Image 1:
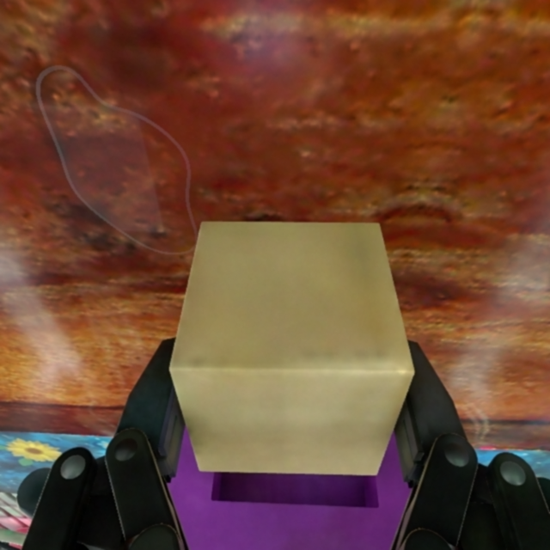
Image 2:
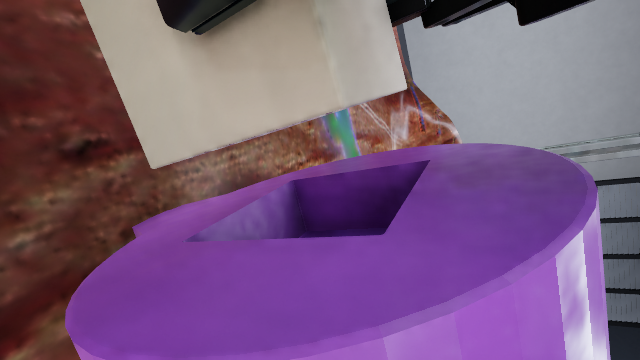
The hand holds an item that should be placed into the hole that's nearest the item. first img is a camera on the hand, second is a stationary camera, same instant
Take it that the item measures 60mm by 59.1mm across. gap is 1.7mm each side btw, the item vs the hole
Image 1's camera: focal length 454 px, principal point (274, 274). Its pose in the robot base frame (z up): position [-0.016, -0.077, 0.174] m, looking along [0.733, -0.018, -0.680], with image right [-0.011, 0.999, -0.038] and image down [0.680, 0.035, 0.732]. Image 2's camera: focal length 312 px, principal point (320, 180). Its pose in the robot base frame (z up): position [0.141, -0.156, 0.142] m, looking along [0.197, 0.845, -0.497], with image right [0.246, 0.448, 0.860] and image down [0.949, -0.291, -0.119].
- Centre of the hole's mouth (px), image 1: (294, 424)
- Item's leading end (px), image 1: (287, 395)
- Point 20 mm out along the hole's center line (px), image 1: (297, 401)
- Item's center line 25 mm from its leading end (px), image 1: (288, 356)
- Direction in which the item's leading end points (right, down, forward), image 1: [0.00, 0.72, 0.70]
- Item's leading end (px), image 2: (294, 125)
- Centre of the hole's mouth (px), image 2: (319, 196)
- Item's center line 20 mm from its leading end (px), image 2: (272, 59)
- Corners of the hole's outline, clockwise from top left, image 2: (181, 242), (292, 180), (430, 159), (383, 235)
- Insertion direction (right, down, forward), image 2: [0.25, 0.95, 0.20]
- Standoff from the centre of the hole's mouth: 25 mm
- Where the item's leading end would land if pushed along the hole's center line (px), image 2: (314, 200)
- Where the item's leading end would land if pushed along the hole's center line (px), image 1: (285, 424)
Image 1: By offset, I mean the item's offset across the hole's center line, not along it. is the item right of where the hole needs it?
no
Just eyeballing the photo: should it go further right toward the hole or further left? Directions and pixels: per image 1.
It should go further right.
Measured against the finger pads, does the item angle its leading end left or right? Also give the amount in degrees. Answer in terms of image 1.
1° left
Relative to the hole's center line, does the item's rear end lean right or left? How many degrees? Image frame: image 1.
1° left
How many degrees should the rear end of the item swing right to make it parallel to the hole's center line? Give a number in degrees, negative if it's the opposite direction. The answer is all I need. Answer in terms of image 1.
+1
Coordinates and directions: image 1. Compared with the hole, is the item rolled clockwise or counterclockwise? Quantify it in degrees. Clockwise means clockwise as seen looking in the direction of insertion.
1° counterclockwise
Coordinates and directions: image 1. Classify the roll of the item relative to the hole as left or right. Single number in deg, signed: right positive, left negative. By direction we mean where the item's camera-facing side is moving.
+1
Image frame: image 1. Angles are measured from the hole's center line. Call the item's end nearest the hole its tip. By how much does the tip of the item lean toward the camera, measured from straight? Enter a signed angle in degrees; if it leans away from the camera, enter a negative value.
3°
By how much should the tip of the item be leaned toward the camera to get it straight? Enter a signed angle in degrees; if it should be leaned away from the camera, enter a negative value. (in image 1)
-3°
